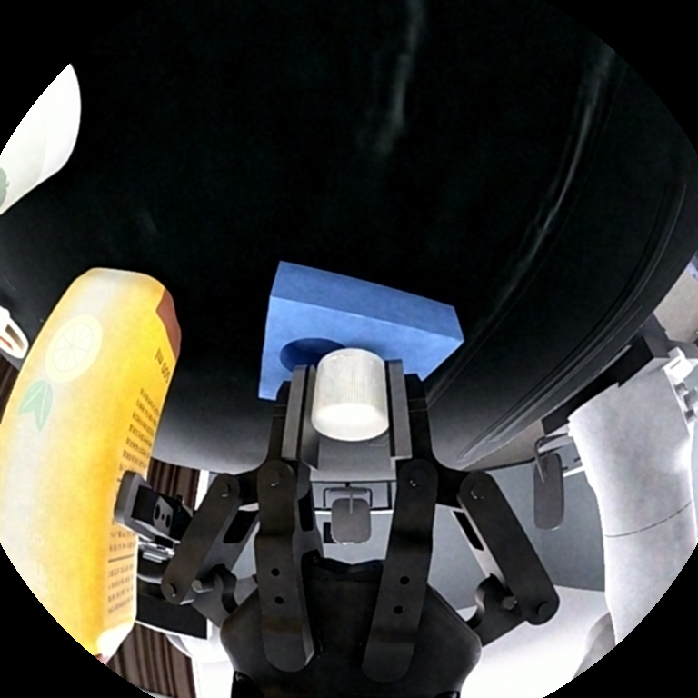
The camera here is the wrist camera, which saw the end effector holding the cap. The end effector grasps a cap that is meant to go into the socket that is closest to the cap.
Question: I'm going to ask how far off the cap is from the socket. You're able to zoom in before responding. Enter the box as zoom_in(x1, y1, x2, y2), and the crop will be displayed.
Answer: zoom_in(280, 250, 510, 480)
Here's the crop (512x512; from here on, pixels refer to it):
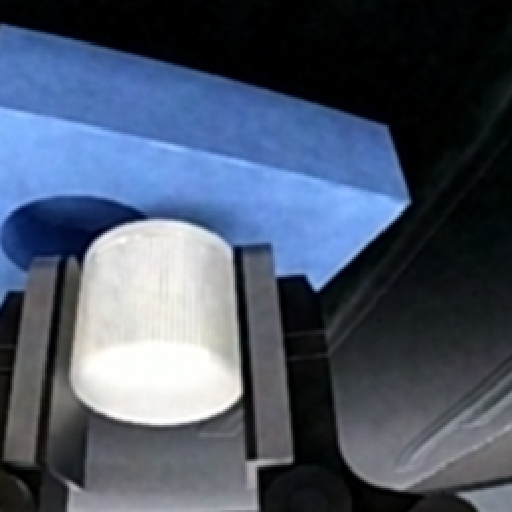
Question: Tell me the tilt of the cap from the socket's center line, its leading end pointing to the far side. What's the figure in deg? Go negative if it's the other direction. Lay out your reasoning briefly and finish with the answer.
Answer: Leading end at [160, 271]
20 mm back along its center line: [157, 364]
If it were straight, that would be at [161, 370]
The difference has a component of 5.5 px to the near side
At about 2.17 px/mm, that's 5.5 / 2.17 = 2.5 mm
Its tail end leans asin(2.5 / 20) = 7° that way, so its leading end points to the far side
Answer: 7
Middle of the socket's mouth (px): [81, 246]
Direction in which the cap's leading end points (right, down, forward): [0.03, -0.73, 0.68]
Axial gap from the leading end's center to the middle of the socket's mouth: 5.5 mm
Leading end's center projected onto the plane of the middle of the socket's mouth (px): [160, 246]
